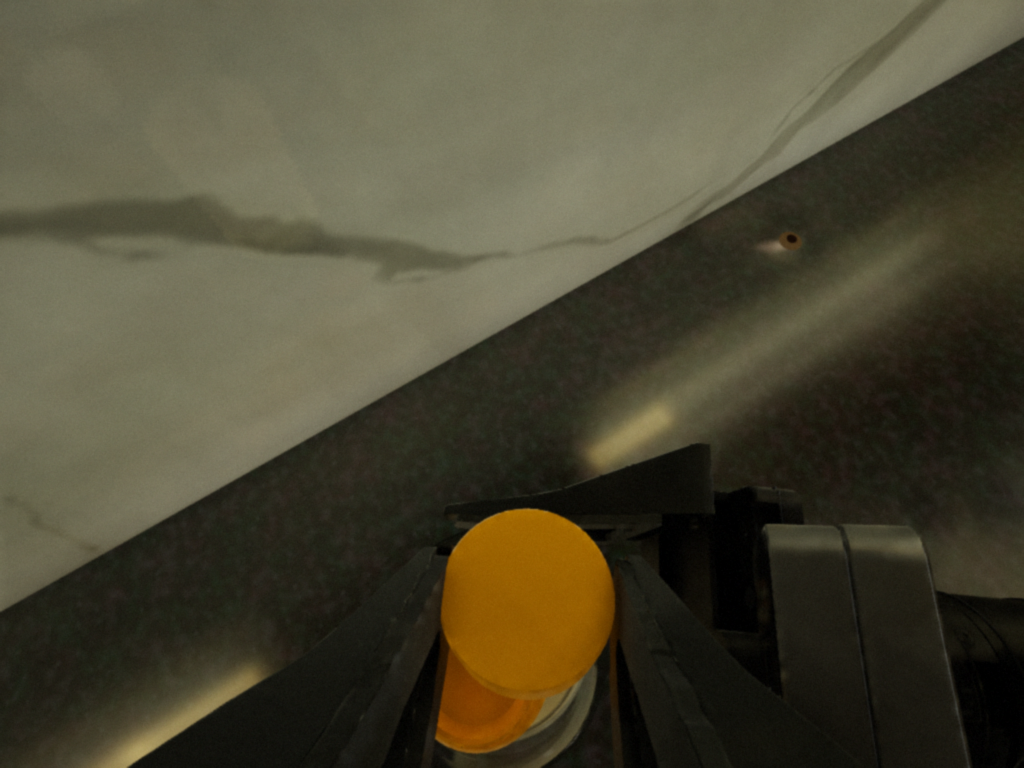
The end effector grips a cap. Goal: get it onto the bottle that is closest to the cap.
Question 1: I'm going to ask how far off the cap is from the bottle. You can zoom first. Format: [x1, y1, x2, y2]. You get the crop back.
[290, 308, 750, 768]
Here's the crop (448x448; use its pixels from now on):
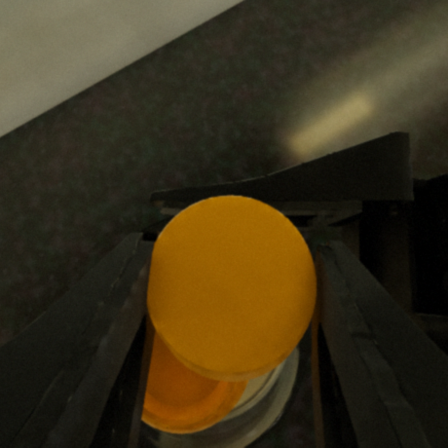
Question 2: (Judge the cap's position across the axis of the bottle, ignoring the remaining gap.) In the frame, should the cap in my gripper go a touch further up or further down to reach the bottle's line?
down
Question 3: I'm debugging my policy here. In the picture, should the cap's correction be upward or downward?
Downward
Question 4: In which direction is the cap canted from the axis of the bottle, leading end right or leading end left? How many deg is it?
1 degree right
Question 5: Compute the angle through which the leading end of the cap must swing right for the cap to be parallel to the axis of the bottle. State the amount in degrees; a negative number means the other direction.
-1
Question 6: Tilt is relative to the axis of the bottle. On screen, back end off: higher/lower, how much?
Higher, 10°
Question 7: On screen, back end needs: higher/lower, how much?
Lower, 10°
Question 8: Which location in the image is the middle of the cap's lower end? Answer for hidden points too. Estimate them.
(230, 291)
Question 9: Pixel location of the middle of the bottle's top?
(178, 356)
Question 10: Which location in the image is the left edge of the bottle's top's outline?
(116, 356)
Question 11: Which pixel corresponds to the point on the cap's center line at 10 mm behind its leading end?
(230, 279)
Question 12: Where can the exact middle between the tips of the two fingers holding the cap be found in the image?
(234, 264)
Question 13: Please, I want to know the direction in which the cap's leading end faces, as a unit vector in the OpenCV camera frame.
[0.03, 0.54, 0.84]
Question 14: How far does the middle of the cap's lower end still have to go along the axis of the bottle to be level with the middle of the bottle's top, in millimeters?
Hard to tell from nearly end-on: about 10 to 23 mm. A side view would settle it.
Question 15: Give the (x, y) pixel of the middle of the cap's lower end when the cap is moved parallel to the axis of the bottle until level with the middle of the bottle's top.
(229, 291)
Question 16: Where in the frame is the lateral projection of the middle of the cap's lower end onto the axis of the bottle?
(172, 365)
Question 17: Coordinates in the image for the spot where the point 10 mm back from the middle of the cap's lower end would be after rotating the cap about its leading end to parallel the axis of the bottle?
(231, 291)
